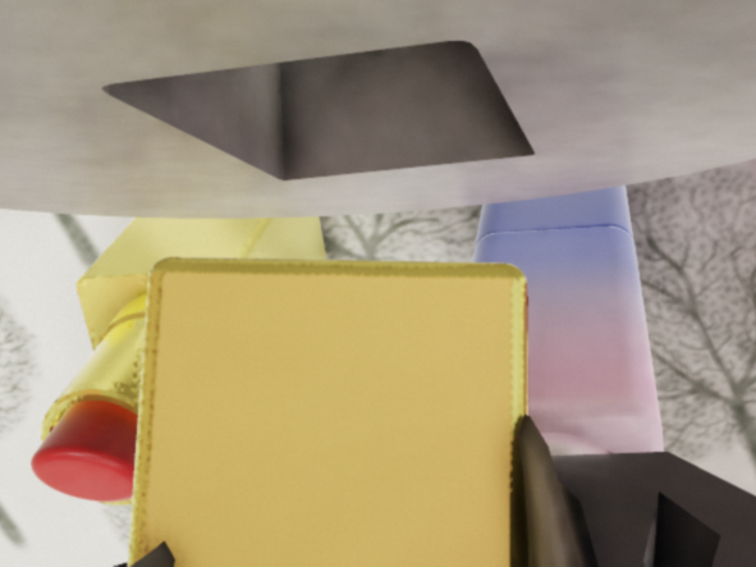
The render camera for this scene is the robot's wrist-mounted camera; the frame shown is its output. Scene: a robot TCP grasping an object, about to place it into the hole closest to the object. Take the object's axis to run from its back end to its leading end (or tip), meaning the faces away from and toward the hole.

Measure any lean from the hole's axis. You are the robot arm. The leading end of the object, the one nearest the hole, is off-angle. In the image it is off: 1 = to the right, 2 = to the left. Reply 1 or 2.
1
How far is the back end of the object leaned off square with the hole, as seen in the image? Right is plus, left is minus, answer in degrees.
-4.8°
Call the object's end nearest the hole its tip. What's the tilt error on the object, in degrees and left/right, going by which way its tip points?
4.8° right
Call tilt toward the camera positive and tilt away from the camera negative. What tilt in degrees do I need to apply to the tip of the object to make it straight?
+3.5°
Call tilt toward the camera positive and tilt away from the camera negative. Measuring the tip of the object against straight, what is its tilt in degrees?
-3.5°
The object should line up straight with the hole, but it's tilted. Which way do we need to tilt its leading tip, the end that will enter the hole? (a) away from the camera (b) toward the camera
b
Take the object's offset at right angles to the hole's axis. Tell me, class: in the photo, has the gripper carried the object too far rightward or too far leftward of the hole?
It has carried it too far leftward.
